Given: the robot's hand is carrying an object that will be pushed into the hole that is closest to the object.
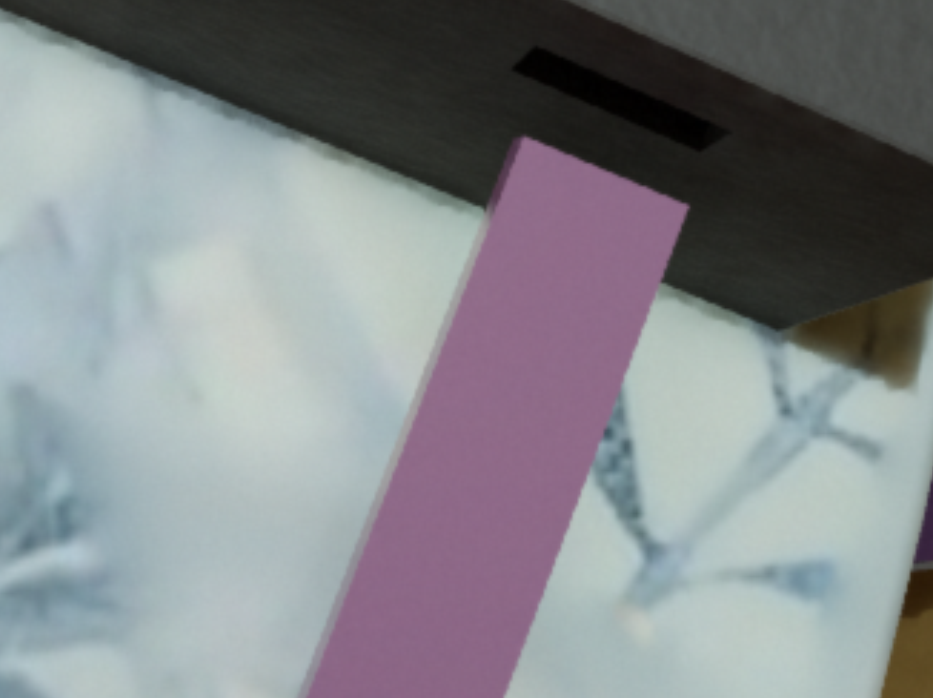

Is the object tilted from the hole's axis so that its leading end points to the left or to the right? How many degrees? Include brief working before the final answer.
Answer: Leading end at (601, 172)
50 mm back along its center line: (432, 613)
If it were straight, that would be at (453, 621)
The difference has a component of 22.4 px to the left
At about 9.77 px/mm, that's 22.4 / 9.77 = 2.3 mm
Its tail end leans asin(2.3 / 50) = 3° that way, so its leading end points to the right
=> 3 deg right
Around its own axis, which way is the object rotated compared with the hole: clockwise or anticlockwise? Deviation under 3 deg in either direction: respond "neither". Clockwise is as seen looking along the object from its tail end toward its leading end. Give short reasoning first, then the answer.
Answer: Across its leading end, its midline runs from (518, 137) to (681, 206)
Matched to the hole, that would run from (518, 137) to (681, 206)
So it's rolled about 0°
=> neither
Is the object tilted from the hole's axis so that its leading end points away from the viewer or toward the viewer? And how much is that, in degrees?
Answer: 11 deg toward
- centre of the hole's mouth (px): (620, 100)
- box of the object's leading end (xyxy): [513, 135, 689, 207]
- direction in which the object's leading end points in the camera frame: [0.36, -0.93, 0.10]
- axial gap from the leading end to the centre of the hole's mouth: 8.7 mm
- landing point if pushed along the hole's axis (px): (624, 100)
